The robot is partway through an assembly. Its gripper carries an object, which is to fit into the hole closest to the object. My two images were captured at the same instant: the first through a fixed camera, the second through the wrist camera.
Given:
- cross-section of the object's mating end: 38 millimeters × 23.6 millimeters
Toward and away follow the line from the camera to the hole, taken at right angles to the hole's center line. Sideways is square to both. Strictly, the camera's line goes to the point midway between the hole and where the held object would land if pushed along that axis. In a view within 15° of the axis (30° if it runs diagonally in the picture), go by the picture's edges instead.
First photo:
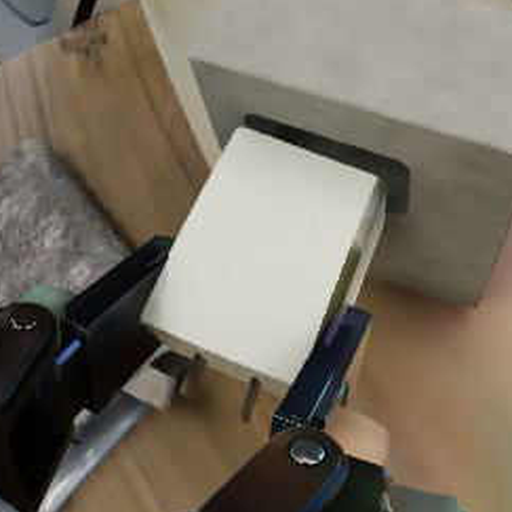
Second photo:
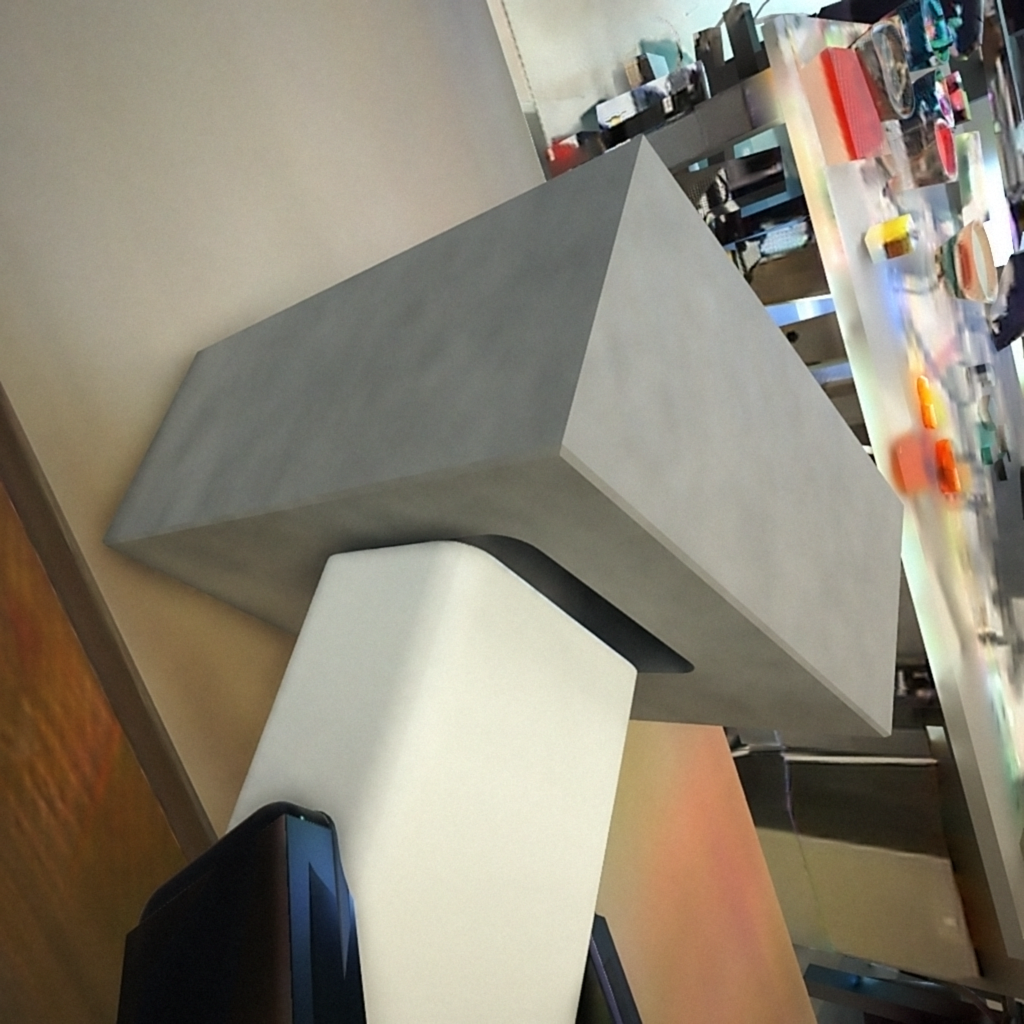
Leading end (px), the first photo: (311, 176)
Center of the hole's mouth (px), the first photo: (326, 167)
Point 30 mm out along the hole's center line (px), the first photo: (274, 285)
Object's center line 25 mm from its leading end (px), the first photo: (268, 270)
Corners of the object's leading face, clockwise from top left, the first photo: (233, 121), (390, 176), (385, 224), (247, 175)
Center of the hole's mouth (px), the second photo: (537, 614)
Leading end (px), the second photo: (492, 614)
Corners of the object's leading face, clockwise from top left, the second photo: (317, 551), (465, 533), (652, 672), (511, 668)
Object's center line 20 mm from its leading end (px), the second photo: (447, 780)
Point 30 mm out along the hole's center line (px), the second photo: (472, 875)
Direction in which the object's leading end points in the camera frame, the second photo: [0.24, -0.87, 0.43]
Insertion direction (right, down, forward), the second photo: [0.25, -0.87, 0.42]
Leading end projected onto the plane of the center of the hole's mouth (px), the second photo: (495, 604)
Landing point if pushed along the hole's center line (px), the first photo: (313, 171)
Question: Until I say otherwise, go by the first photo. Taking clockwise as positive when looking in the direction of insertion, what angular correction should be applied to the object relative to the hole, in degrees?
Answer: -2.3°
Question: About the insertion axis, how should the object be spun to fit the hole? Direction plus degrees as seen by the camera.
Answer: CCW 2.3°
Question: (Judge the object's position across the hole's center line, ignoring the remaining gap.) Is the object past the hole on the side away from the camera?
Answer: Yes
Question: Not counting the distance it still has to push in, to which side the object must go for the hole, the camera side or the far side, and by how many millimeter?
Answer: To the camera side, 4.8 mm.
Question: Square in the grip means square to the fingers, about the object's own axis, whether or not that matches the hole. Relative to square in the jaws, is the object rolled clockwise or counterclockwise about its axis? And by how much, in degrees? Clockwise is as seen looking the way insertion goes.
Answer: 1.3 deg clockwise
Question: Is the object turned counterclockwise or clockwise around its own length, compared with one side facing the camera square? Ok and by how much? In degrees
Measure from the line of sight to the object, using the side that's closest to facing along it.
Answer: 15.6 deg counterclockwise
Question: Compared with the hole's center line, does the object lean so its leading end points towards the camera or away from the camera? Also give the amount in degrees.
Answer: 0.7 deg away
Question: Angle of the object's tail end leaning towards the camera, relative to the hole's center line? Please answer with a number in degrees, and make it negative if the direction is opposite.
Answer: 0.7
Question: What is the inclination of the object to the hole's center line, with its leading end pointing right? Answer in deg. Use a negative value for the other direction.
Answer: 0.7
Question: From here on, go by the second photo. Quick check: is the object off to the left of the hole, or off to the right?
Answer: It's off to the left.
